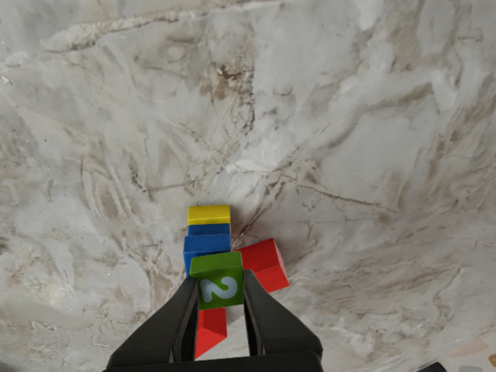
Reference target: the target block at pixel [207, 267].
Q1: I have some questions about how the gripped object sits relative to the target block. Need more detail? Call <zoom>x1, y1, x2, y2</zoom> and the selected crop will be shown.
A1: <zoom>150, 210, 290, 350</zoom>
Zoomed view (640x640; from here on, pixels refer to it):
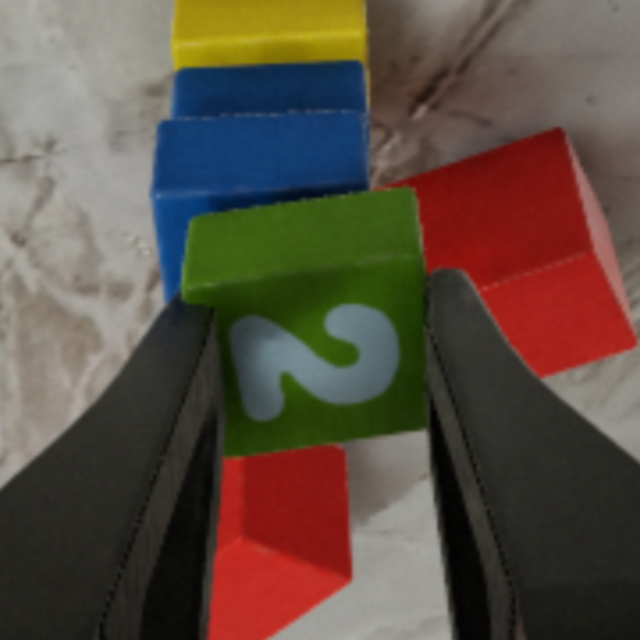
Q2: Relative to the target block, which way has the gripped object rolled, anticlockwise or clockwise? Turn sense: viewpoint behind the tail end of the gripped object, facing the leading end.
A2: anticlockwise
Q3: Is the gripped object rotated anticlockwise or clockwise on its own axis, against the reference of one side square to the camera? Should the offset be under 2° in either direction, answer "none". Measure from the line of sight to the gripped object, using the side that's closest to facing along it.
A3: anticlockwise
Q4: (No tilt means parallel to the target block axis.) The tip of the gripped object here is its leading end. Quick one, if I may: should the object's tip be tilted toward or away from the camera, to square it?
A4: Toward
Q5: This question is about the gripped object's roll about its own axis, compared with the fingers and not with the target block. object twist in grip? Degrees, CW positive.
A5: -6°
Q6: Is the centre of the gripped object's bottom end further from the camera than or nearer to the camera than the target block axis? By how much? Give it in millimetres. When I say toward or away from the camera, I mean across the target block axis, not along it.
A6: nearer, 0.7 mm
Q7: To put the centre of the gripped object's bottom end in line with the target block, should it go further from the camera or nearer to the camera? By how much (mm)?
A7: further, 0.7 mm
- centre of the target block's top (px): (264, 262)
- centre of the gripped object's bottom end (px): (317, 285)
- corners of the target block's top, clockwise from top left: (145, 196), (368, 181), (371, 320), (167, 336)
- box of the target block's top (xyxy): [145, 181, 371, 336]
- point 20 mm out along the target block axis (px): (263, 392)
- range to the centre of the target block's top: 18.8 cm
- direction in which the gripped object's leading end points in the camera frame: [-0.09, -0.40, 0.91]
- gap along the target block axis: 4.8 mm
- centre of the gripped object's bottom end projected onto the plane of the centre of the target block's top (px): (316, 256)
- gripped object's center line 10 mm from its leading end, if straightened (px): (319, 349)
